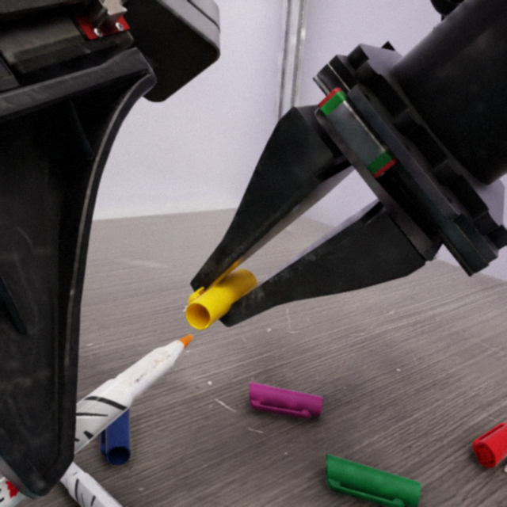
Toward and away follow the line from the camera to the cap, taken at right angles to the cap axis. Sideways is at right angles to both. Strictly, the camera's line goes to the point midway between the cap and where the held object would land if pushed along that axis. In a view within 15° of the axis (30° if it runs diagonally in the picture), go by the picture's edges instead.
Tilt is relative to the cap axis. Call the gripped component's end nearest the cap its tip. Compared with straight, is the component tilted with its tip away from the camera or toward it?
It's tilted with its tip toward the camera.
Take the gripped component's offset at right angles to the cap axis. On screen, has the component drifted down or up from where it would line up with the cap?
Down
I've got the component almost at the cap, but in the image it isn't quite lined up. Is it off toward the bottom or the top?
bottom
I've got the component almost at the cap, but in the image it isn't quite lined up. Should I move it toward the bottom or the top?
top
